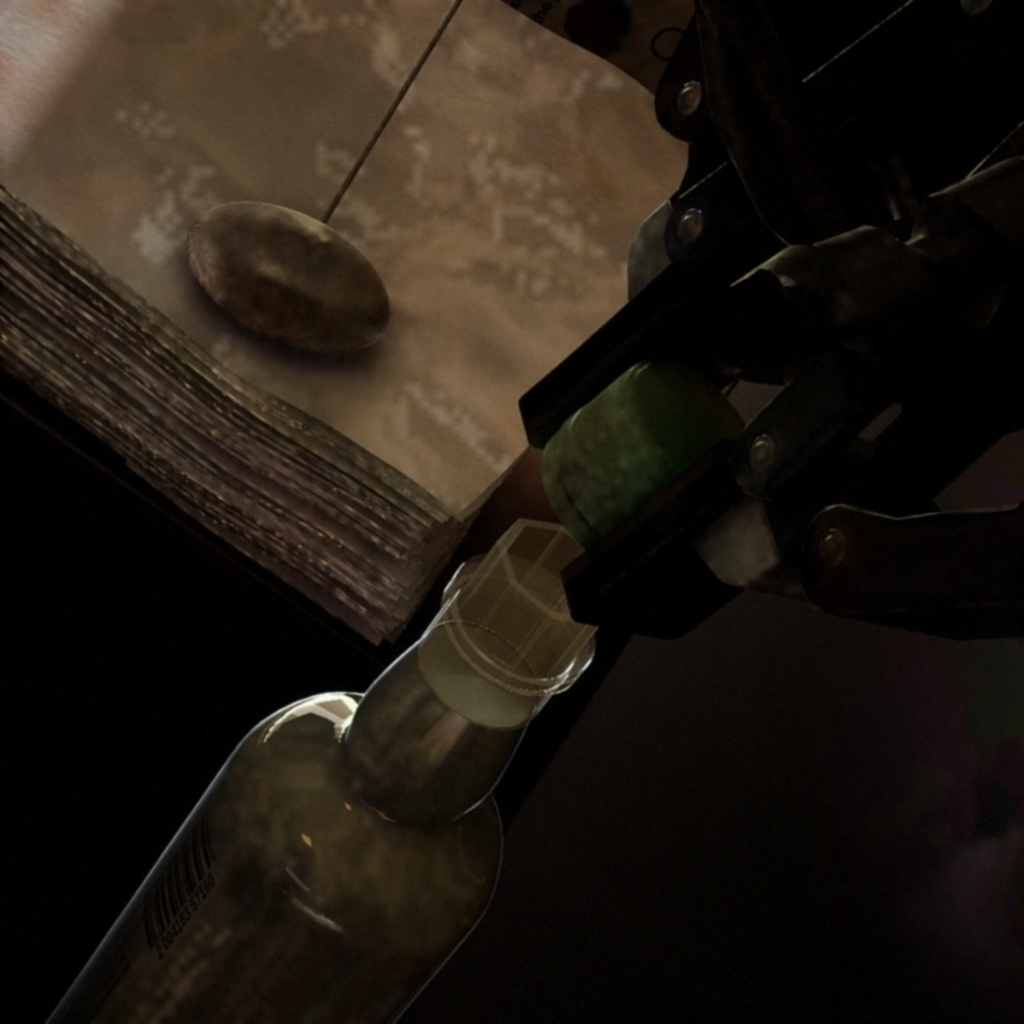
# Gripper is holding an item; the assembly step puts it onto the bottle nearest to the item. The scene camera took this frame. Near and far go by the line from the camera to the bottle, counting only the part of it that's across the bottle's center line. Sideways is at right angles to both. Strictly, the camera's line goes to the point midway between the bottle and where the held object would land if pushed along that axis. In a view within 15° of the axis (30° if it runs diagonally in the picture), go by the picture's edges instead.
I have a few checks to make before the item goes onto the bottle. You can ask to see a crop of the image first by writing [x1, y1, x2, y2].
[460, 390, 870, 800]
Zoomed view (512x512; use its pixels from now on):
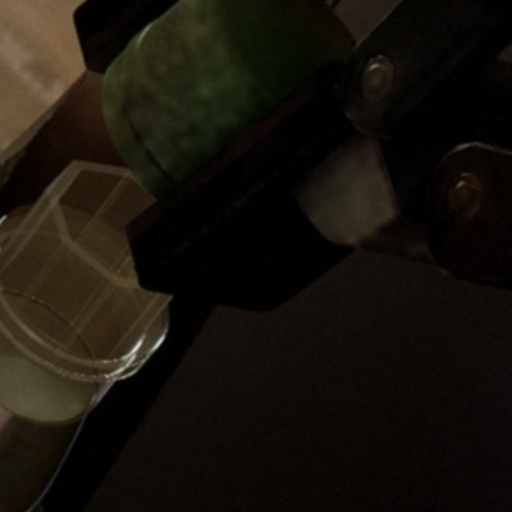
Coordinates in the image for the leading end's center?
(184, 140)
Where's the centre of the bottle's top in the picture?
(123, 226)
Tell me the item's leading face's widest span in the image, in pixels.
214 px
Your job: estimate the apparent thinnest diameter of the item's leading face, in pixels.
121 px
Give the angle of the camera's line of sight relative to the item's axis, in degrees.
55.2 degrees
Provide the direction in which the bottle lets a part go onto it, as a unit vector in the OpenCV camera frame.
[-0.47, 0.64, 0.61]
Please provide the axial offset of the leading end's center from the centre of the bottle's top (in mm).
12.2 mm
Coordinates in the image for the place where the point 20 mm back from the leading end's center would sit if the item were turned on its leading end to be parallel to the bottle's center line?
(270, 26)
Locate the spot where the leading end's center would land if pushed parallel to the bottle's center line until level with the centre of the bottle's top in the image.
(134, 206)
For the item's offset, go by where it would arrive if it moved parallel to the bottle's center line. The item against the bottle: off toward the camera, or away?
away
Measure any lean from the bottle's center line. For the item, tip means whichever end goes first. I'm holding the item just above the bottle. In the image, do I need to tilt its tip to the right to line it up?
Yes
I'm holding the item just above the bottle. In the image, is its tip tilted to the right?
No
